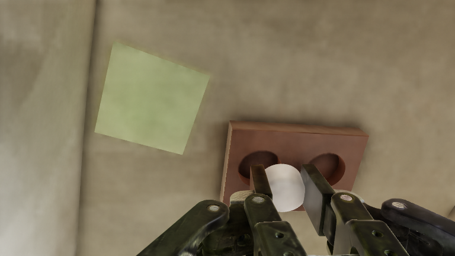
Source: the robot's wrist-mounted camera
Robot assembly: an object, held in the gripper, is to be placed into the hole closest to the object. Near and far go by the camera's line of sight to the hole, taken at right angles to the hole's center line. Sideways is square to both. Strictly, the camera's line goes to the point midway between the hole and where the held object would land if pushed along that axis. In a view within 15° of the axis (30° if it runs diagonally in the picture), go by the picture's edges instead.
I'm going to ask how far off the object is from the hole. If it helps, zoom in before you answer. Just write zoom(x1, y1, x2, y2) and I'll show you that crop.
zoom(210, 120, 330, 240)
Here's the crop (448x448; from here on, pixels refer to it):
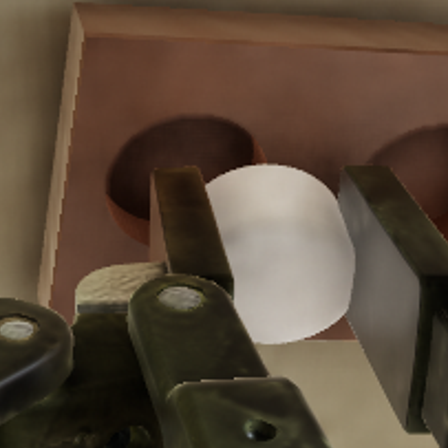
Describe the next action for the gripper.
Swing the object's rear end 8° right, pivoting on its leading end. Shift the object 0.0076 m left and 0.0082 m to the near side. Then guide it straight in.
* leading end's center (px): (262,227)
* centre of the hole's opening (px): (187,184)
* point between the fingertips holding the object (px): (263,225)
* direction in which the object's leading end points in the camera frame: [0.01, -0.45, 0.89]
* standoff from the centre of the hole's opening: 0.0073 m
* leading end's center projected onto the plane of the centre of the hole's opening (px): (249,202)
